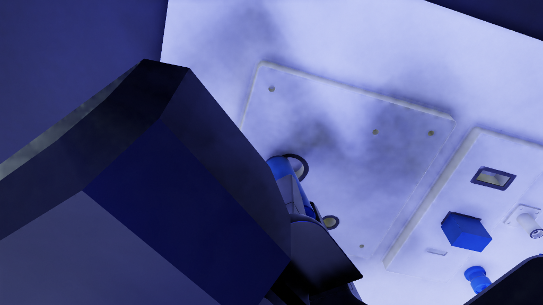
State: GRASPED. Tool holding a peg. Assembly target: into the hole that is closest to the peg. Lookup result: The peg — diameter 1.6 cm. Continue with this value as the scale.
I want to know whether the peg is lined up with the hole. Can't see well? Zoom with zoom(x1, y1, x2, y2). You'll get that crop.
zoom(240, 110, 350, 220)
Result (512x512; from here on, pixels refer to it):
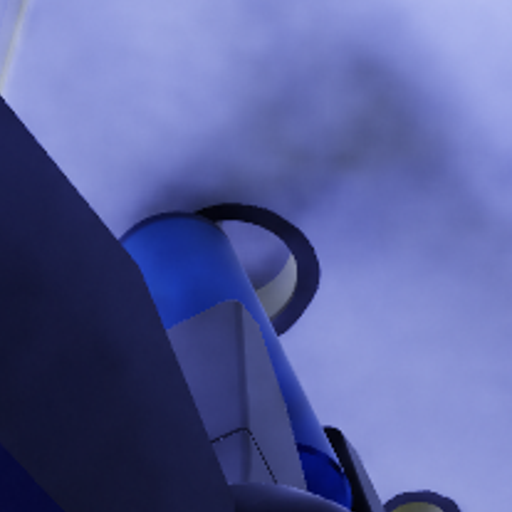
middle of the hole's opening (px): (228, 278)
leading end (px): (170, 268)
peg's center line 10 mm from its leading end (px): (186, 309)
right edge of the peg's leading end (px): (234, 259)
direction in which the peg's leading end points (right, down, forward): [-0.18, -0.43, 0.88]
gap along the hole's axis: 3 mm
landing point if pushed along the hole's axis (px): (169, 255)
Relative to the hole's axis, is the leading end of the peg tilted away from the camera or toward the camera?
away
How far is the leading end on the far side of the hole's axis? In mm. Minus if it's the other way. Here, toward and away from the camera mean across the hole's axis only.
-4
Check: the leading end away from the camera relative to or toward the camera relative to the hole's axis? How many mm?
toward, 4 mm
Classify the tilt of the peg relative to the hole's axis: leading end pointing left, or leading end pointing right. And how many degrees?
left, 10°
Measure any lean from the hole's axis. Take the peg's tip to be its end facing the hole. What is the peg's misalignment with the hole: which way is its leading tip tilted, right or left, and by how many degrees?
Left, 10 degrees
